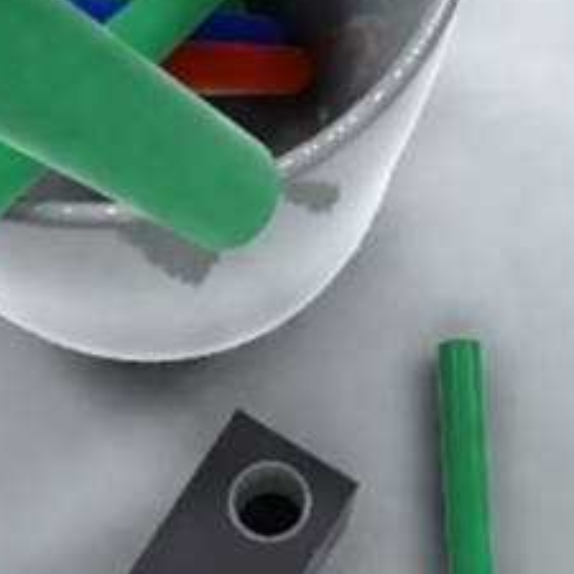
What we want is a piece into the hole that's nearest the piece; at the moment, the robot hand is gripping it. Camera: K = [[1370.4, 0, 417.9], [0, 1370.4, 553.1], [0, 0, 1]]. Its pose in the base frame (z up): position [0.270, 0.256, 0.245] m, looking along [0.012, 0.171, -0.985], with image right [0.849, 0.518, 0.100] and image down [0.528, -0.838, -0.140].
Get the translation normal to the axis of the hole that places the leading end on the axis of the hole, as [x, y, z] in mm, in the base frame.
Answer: [2.2, 0.4, 0.0]
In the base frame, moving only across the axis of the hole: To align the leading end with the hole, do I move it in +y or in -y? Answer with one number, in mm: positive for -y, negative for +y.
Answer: 0
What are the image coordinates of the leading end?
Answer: (227, 193)
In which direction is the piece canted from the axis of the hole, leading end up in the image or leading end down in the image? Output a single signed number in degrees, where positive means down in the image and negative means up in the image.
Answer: -5
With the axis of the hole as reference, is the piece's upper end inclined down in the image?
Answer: Yes
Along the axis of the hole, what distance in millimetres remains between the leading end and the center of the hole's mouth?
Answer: Can't tell exactly from nearly end-on: probably 101 to 123 mm. A look from the side would help.
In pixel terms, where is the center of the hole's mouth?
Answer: (269, 501)
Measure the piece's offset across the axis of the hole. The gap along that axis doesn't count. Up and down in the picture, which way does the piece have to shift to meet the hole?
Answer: Down
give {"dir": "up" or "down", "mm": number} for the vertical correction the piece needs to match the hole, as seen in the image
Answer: {"dir": "down", "mm": 1}
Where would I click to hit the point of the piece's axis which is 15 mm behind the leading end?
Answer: (108, 118)
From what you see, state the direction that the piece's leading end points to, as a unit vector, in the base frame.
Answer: [0.31, 0.30, -0.90]
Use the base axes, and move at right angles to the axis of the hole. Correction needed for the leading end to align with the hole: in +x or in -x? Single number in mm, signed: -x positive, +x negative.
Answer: -2
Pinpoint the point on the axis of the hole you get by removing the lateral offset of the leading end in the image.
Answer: (258, 205)
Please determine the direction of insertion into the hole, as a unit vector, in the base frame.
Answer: [0.00, 0.00, -1.00]
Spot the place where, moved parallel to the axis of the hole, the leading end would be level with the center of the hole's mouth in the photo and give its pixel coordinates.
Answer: (255, 495)
